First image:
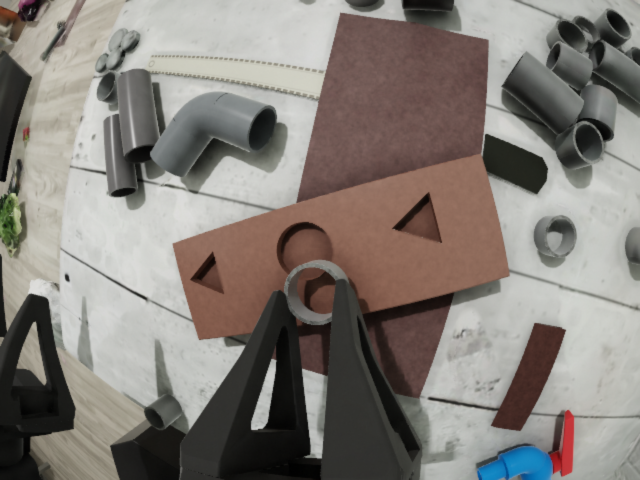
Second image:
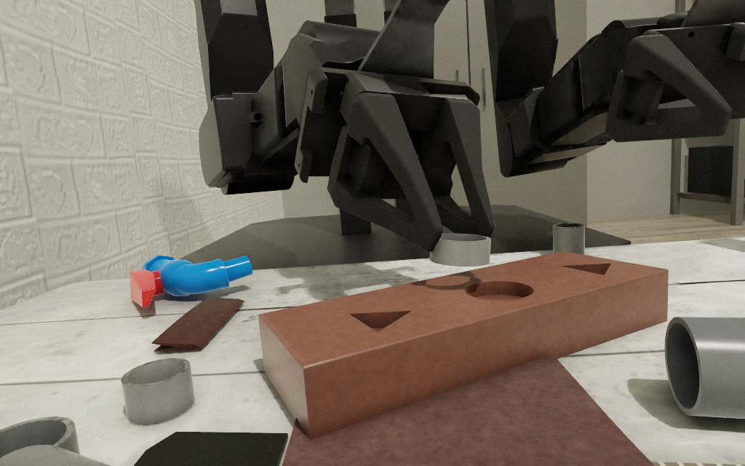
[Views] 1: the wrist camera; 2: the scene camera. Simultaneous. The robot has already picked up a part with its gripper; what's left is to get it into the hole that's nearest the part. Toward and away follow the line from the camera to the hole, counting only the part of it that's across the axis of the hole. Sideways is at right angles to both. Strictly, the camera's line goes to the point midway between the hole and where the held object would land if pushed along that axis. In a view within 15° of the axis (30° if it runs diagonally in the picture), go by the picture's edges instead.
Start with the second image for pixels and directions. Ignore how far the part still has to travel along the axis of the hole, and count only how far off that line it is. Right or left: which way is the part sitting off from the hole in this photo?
left
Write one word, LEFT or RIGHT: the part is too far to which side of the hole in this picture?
LEFT
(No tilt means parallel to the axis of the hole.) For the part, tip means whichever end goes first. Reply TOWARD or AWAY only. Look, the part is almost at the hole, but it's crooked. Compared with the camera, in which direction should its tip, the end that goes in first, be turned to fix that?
AWAY
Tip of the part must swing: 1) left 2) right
2
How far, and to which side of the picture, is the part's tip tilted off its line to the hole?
5° to the left
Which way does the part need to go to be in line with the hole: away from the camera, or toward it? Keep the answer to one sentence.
It needs to go toward the camera.
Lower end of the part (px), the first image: (321,289)
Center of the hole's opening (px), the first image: (303,251)
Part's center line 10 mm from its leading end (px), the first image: (313,294)
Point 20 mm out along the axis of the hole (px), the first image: (291,255)
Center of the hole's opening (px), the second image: (498,290)
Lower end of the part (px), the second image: (459,260)
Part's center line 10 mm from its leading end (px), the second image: (460,239)
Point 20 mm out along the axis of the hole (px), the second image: (497,245)
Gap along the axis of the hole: 11 mm
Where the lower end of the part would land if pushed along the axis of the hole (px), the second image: (460,284)
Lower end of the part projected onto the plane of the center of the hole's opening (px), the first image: (326,284)
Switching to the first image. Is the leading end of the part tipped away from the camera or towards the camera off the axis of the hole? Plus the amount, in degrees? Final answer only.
4 degrees towards
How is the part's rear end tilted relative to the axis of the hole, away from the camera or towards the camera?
Away
